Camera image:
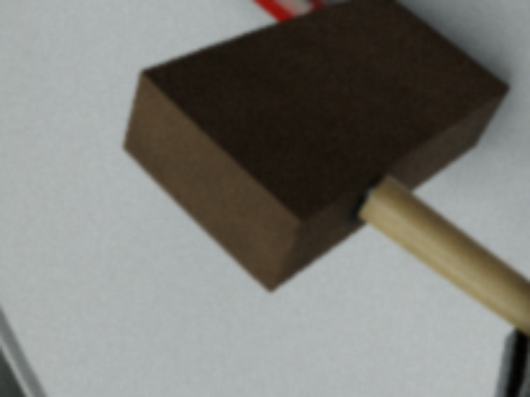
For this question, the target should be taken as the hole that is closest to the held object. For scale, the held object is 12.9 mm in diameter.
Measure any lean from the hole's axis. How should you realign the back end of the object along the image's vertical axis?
Tilt it down
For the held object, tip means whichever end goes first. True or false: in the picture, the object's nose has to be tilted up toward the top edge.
True
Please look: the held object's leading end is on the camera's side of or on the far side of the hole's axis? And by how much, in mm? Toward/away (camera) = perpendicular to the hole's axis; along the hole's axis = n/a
Hard to tell from this view: somewhere between 17.0 mm to the camera's side and 5.0 mm to the camera's side. I'd look again from closer, or from another side.
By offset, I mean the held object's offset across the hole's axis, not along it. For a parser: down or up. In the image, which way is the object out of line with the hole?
up
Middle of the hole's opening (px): (365, 203)
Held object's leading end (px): (374, 196)
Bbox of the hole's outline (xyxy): [347, 183, 382, 223]
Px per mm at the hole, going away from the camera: 1.0
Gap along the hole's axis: 2.5 mm
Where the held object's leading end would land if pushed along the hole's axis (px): (367, 190)
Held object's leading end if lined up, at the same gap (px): (372, 209)
